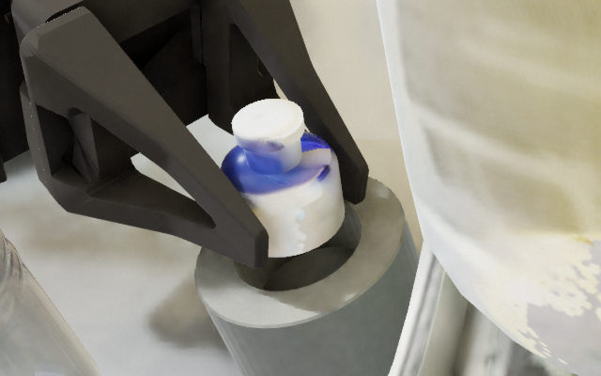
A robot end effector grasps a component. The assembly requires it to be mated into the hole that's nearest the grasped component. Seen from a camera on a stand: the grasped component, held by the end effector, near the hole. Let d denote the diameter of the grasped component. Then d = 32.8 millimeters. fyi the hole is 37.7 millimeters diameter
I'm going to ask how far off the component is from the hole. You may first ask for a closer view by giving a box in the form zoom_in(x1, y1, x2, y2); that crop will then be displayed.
zoom_in(150, 90, 420, 360)
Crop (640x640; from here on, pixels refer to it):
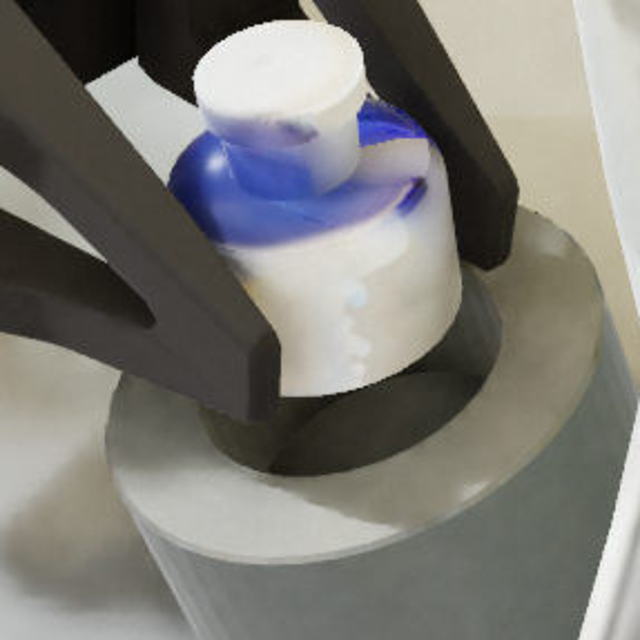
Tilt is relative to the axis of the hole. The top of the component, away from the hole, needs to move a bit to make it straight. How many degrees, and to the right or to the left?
9° to the left
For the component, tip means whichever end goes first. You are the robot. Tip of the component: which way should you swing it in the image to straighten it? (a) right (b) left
a
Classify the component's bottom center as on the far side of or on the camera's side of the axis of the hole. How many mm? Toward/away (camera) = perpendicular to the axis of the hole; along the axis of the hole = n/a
far side, 0.2 mm
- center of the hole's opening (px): (348,360)
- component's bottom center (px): (322,301)
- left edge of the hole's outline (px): (201,425)
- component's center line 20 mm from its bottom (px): (293,165)
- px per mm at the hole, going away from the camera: 5.4
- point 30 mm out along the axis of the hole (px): (263,168)
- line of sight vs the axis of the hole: 51°
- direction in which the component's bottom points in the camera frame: [0.15, 0.77, 0.61]
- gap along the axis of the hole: 9.4 mm
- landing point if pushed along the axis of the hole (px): (348,359)
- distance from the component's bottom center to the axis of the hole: 0.2 mm
